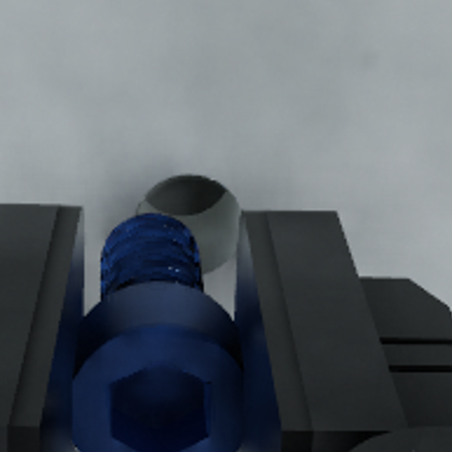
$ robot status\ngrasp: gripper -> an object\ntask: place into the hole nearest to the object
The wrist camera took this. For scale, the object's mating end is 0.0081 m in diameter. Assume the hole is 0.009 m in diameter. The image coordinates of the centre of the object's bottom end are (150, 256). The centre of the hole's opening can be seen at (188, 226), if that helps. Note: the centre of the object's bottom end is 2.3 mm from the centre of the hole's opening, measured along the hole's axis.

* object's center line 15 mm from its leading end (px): (154, 330)
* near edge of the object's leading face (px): (146, 210)
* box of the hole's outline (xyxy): [136, 175, 241, 275]
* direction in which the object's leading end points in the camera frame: [-0.10, -0.32, 0.94]
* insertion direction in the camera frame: [-0.09, -0.32, 0.94]
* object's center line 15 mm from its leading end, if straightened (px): (153, 332)
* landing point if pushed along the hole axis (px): (149, 246)

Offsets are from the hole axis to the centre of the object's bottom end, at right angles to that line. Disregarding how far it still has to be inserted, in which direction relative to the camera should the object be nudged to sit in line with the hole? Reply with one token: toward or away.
toward

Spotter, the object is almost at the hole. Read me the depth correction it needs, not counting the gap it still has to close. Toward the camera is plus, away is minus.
+2 mm

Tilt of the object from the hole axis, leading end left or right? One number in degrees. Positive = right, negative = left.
0
